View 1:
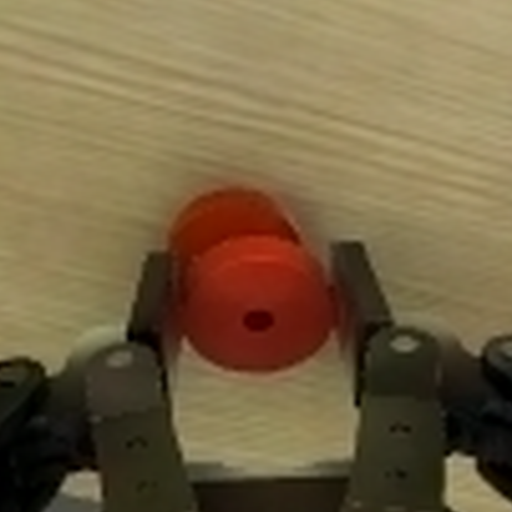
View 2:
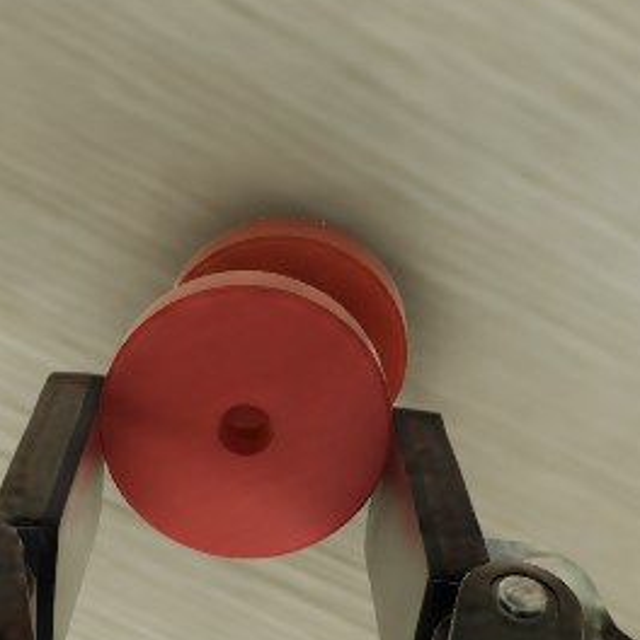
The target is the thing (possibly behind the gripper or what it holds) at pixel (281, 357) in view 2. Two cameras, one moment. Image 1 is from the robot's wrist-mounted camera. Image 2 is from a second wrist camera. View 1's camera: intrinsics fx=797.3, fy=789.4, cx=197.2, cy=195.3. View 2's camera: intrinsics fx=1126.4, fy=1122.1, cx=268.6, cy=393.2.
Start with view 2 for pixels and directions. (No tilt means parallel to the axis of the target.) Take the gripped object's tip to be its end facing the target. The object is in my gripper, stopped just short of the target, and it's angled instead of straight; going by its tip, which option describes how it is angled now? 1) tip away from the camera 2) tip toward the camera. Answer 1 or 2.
1
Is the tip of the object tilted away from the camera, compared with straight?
Yes
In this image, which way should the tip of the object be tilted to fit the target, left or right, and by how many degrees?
Right, 3 degrees
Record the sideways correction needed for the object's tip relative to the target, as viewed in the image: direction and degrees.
Right, 3°
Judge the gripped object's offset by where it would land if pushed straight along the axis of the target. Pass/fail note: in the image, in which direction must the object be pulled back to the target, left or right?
Right
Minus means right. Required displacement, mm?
-4 mm
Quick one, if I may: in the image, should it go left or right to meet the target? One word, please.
right
